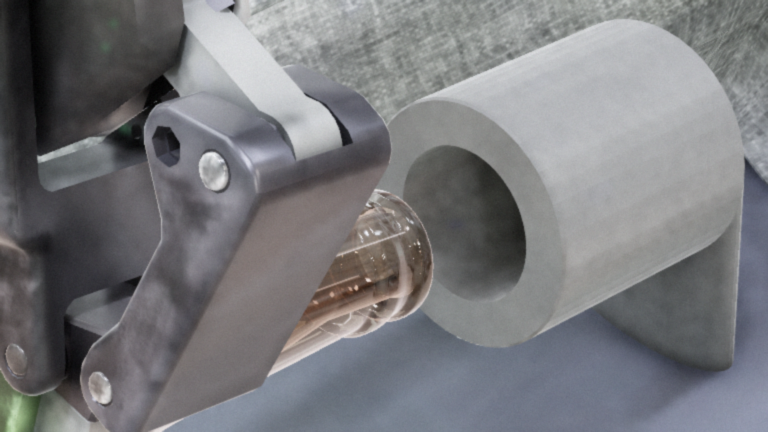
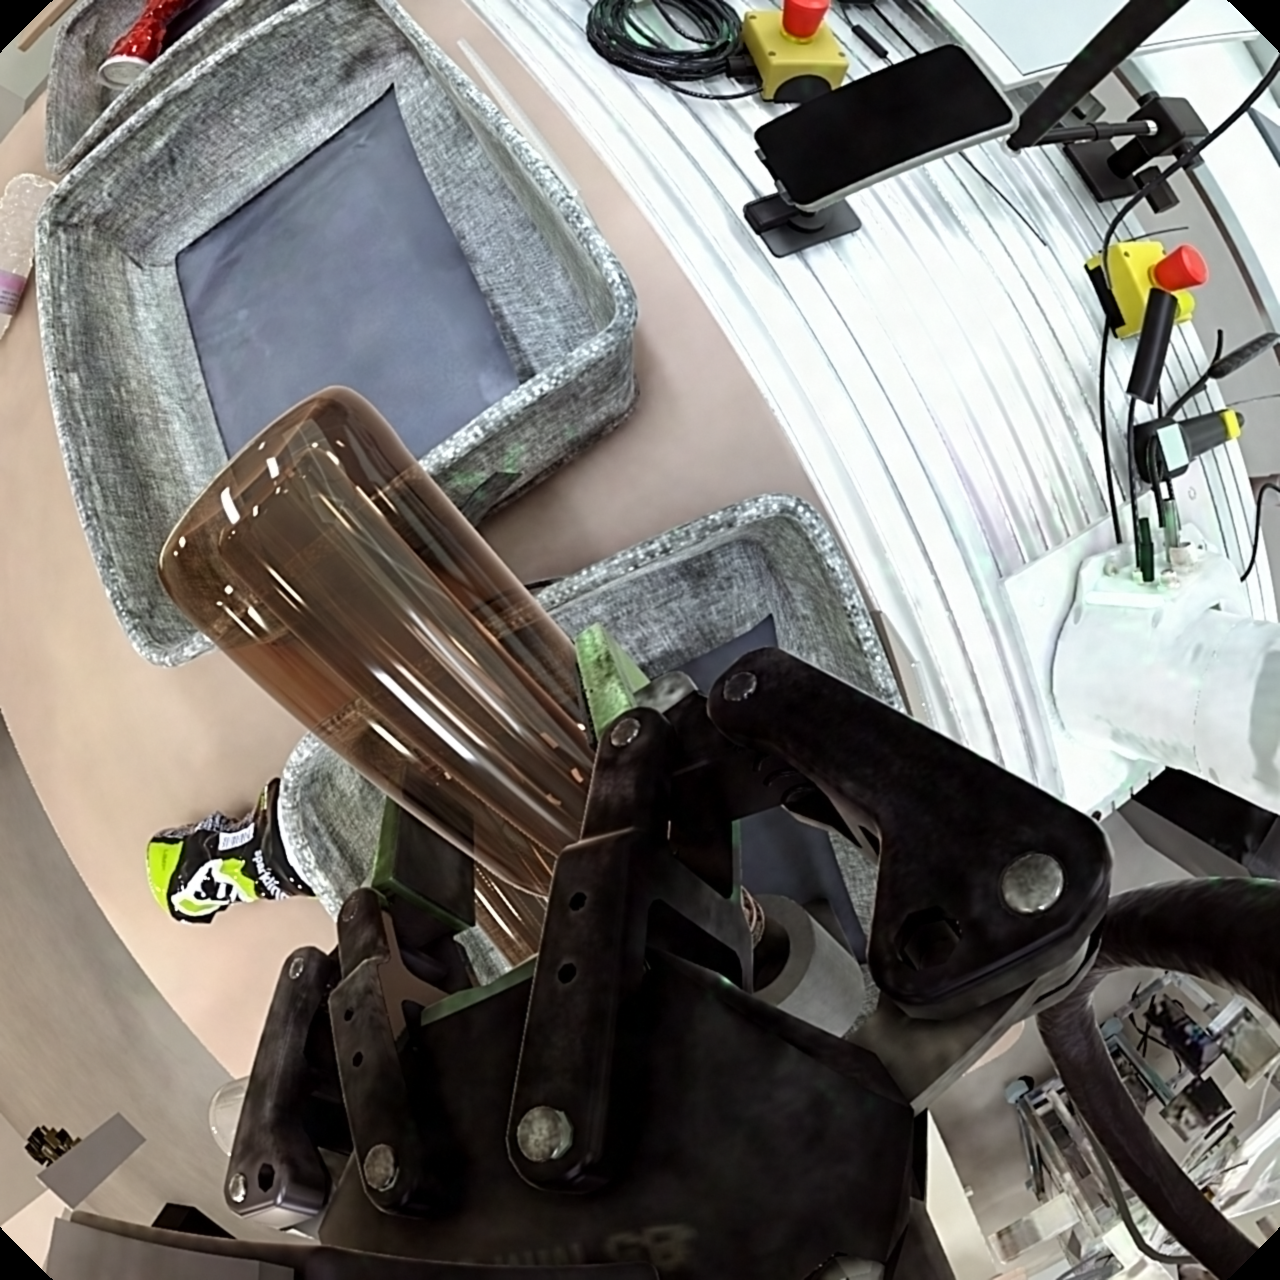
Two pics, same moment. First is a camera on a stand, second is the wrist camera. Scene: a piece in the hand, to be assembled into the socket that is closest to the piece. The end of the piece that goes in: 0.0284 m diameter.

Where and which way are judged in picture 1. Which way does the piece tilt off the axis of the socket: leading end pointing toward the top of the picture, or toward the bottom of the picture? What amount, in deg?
Down, 5 degrees
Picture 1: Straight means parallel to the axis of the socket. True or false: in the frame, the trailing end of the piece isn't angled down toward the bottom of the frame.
True
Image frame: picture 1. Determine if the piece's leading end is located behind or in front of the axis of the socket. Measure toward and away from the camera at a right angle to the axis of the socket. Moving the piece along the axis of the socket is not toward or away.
Behind
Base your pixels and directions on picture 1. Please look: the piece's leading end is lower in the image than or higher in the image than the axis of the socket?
Higher
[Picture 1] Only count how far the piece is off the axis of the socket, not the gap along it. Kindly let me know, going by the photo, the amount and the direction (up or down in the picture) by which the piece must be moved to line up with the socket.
Down, 1.3 mm
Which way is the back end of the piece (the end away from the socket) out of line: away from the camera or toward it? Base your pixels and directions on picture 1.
Toward it
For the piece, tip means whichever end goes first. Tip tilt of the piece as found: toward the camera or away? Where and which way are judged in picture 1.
As found, the tip is tilted 3° away from the camera.
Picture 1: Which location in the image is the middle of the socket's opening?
(463, 224)
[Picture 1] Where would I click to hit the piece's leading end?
(389, 252)
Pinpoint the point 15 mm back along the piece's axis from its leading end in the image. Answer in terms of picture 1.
(334, 270)
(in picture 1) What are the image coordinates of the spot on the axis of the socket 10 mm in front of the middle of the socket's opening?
(428, 240)
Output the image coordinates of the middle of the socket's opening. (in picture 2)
(749, 954)
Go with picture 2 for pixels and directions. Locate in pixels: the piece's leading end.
(732, 929)
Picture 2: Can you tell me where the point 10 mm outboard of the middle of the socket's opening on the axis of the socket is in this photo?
(736, 944)
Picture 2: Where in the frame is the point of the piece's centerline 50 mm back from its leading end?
(658, 871)
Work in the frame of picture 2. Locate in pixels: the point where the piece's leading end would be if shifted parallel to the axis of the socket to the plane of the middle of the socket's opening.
(755, 947)
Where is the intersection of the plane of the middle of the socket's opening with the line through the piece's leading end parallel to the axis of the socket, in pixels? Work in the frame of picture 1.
(451, 222)
